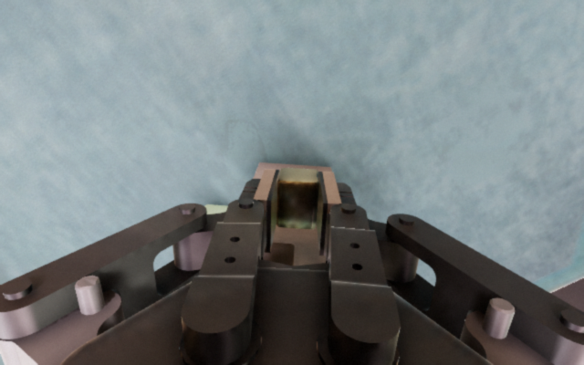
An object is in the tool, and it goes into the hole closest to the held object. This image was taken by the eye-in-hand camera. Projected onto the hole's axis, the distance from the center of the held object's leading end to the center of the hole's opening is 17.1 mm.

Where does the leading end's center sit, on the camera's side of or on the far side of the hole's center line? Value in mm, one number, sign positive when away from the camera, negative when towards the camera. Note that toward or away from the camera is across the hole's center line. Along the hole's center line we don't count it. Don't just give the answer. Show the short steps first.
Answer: Leading end at (296, 219), hole at (271, 254)
Gap along the axis ≈ 17.1 mm
Pushed straight in, it lands at (294, 250)
Its miss has a component of 4.4 px away from the camera
Scale that way ≈ 1.14 px/mm
Offset = 4.4 / 1.14 = 3.9 mm
Answer: 3.9

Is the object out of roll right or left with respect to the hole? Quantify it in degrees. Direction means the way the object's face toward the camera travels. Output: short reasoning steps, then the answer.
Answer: Across its leading end, its midline runs from (277, 218) to (315, 221)
Matched to the hole, that would run from (277, 218) to (315, 220)
So it's rolled about 1° left
Answer: Left, 1°

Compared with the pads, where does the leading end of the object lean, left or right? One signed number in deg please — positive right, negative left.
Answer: -1

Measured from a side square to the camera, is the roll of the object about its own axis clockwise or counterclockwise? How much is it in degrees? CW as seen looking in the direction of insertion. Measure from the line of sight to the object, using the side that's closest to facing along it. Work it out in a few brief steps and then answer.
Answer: Across its leading end, its midline runs from (277, 218) to (315, 221)
Square to the camera, that would run from (277, 218) to (315, 220)
So it's rolled about 1° clockwise
Answer: Clockwise, 1°
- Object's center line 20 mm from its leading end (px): (298, 180)
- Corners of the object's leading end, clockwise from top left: (279, 210), (315, 212), (315, 230), (275, 228)
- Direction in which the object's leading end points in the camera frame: [-0.04, 0.92, 0.38]
